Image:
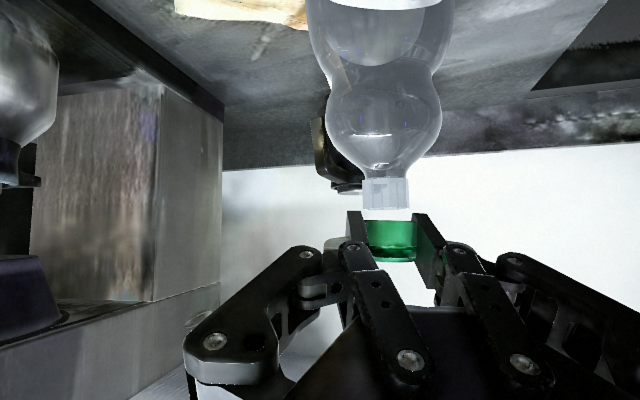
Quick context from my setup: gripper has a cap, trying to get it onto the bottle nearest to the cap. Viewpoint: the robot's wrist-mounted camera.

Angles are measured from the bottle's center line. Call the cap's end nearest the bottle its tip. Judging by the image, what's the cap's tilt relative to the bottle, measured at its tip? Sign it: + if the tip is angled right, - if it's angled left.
2°
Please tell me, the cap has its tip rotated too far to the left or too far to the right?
Too far to the right.
